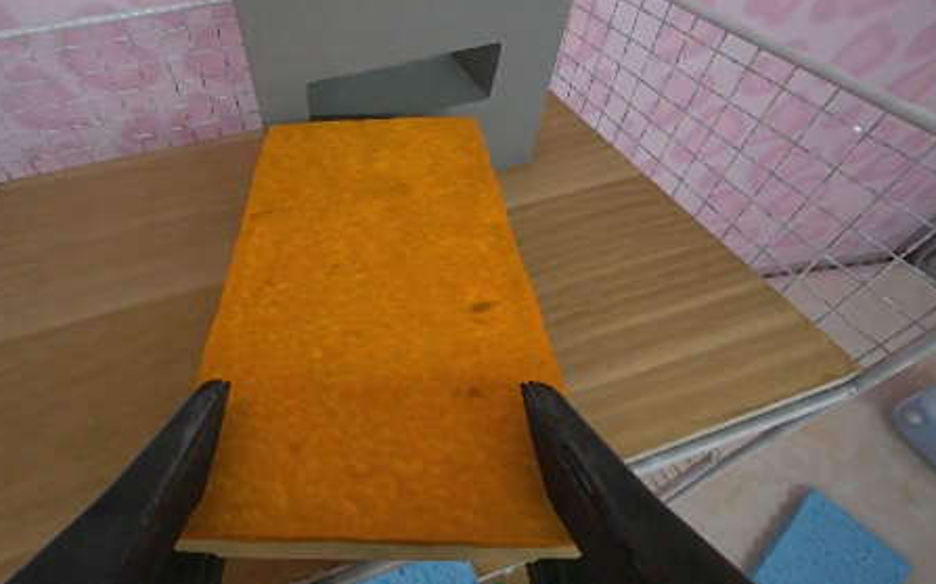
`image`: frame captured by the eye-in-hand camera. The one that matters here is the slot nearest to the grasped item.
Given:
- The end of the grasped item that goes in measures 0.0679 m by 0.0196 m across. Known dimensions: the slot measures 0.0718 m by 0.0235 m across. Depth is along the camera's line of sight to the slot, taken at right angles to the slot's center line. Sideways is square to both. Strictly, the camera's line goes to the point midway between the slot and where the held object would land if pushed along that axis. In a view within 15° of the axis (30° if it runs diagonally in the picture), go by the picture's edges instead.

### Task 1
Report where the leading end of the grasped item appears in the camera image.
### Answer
(371, 139)

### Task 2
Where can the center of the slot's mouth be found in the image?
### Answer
(405, 90)

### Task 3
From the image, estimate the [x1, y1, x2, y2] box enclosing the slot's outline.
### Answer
[304, 41, 501, 136]

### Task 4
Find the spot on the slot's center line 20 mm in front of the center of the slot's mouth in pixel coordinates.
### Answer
(426, 121)

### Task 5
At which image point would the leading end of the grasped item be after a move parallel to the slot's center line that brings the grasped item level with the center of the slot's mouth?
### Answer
(357, 112)

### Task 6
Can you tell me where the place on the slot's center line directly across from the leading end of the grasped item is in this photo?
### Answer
(423, 116)

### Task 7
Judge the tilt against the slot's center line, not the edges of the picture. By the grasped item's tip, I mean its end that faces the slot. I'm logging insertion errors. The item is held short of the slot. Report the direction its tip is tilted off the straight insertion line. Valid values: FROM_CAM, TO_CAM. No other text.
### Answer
FROM_CAM

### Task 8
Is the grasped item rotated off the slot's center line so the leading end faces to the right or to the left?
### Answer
right

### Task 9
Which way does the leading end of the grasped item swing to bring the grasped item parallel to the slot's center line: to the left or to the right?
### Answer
left

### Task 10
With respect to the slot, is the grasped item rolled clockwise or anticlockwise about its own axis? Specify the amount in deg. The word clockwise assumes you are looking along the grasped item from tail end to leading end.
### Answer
clockwise, 1 degree
